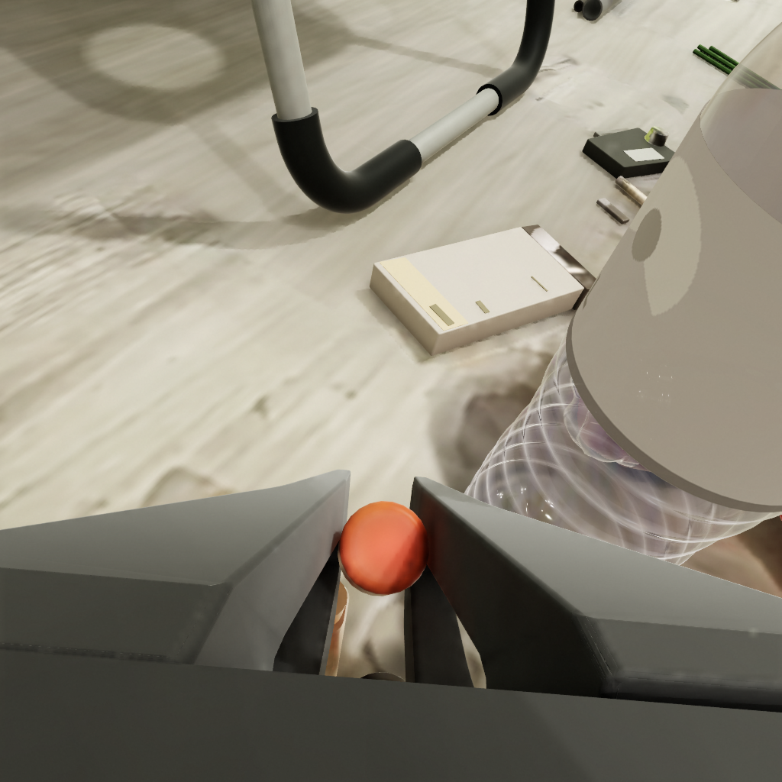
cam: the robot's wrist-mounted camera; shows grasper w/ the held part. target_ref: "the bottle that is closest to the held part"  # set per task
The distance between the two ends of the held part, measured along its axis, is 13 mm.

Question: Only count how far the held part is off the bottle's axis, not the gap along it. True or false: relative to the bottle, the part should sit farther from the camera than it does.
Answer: True
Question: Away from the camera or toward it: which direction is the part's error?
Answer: Toward the camera.
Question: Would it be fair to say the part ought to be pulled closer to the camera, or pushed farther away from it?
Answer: pushed
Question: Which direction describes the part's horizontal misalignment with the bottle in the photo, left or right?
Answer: Right
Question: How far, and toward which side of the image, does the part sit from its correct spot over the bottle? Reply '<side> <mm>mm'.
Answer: right 6.3mm
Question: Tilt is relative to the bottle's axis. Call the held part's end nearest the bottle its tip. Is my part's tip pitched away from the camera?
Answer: Yes.
